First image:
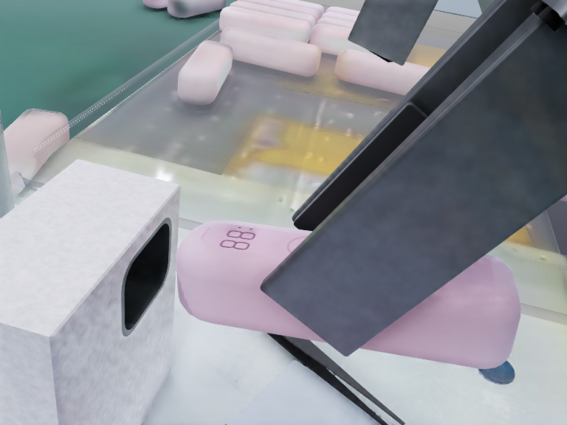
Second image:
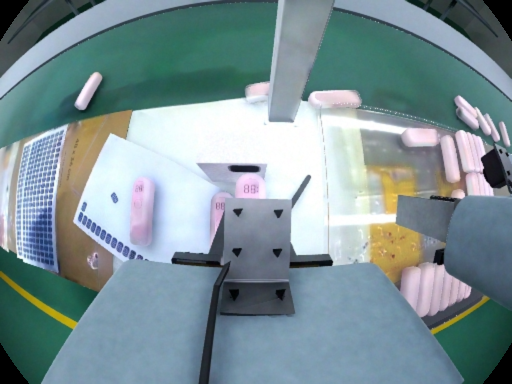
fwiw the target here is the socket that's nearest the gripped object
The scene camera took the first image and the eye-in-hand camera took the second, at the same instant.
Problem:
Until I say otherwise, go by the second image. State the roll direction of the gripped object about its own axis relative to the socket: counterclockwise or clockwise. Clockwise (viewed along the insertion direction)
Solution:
clockwise

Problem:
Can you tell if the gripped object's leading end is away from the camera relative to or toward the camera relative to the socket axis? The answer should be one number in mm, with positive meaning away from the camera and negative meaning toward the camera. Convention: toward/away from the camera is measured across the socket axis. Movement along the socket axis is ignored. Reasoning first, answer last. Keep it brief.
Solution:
The second image: leading end at (250, 175), socket at (244, 169)
The first image: leading end at (181, 264), socket at (148, 275)
Let g be the gap along the axis, d the offset away from the second image's camera, and s the offset to the right in the second image
s ≈ 6.9 mm
In the second image it looks 6.9 mm out along the axis: 0.96 g + 0.28 d = 6.9
In the first image it looks -5.9 mm across the axis (down is positive): 0.77 d - 0.64 s = -5.9
Solving: g = 7.7 mm, d = -1.9 mm
Answer: -1.9

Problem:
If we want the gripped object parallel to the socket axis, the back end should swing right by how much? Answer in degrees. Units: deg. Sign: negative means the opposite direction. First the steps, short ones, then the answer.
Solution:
Leading end at (250, 175)
20 mm back along its center line: (250, 194)
If it were straight, that would be at (250, 194)
The difference has a component of 0.0 px left
At about 0.98 px/mm, that's 0.0 / 0.98 = 0.0 mm
Its back end leans asin(0.0 / 20) = 0° that way
Answer: 0

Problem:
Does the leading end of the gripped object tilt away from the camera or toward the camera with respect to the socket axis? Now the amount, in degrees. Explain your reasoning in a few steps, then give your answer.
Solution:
If it were straight, the gripped object would be seen about 76° from end-on
It's seen about 68° from end-on
Its back end leans 76 - 68 = 8° toward the camera, so its leading end points away from the camera
Answer: away, 8°
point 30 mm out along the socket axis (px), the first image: (243, 301)
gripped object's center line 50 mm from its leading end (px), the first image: (343, 288)
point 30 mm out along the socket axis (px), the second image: (243, 197)
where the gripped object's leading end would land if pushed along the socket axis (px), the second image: (250, 168)
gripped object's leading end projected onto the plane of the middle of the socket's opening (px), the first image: (158, 257)

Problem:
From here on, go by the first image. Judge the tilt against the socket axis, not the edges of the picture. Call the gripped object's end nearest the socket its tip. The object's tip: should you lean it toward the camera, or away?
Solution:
toward
